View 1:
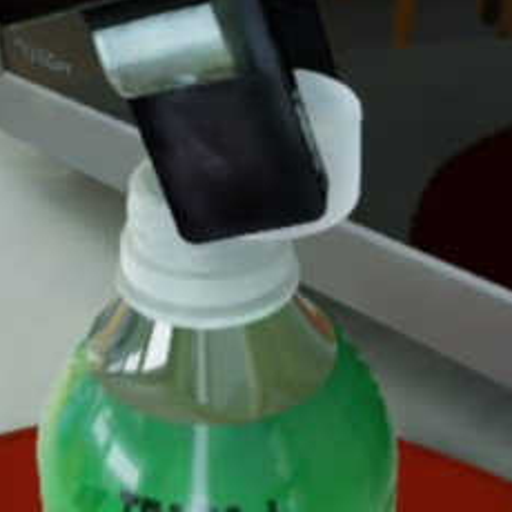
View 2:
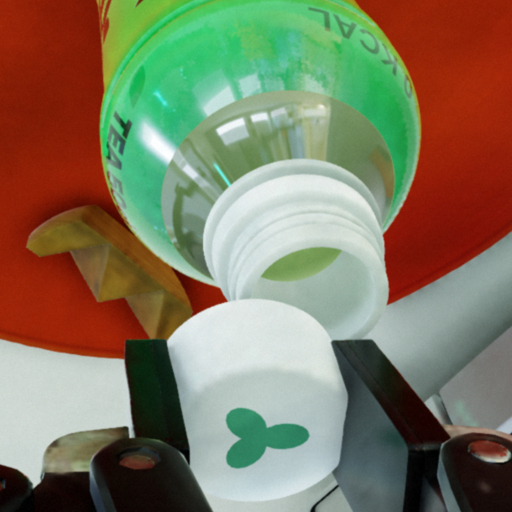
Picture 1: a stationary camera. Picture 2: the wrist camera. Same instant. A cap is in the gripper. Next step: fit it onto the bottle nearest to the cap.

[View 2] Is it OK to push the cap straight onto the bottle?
No. Shift the cap 0.0141 m right and 0.0073 m toward the camera. Then guide it straight on.
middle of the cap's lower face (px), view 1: (260, 193)
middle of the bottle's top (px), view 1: (203, 176)
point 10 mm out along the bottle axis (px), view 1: (200, 124)
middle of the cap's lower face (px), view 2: (245, 367)
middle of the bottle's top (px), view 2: (313, 300)
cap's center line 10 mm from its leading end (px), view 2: (254, 409)
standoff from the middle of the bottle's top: 0.0036 m
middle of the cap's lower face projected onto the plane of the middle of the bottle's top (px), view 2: (241, 354)
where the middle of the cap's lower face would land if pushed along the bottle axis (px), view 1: (261, 212)
